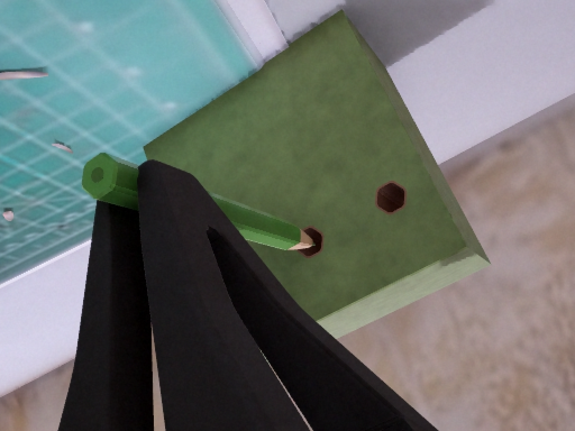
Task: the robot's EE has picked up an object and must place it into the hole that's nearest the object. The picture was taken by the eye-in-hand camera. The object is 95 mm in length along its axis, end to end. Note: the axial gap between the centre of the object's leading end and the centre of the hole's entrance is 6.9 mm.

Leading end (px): x=314, y=244
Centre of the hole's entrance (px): x=309, y=241
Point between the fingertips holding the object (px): x=146, y=181
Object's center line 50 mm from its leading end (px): x=233, y=218
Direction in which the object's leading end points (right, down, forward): [0.42, 0.16, 0.89]
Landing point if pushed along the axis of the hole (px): x=323, y=247
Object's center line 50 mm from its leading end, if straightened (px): x=231, y=218

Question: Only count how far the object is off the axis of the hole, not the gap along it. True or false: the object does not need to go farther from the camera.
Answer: False

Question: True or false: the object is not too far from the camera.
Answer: True
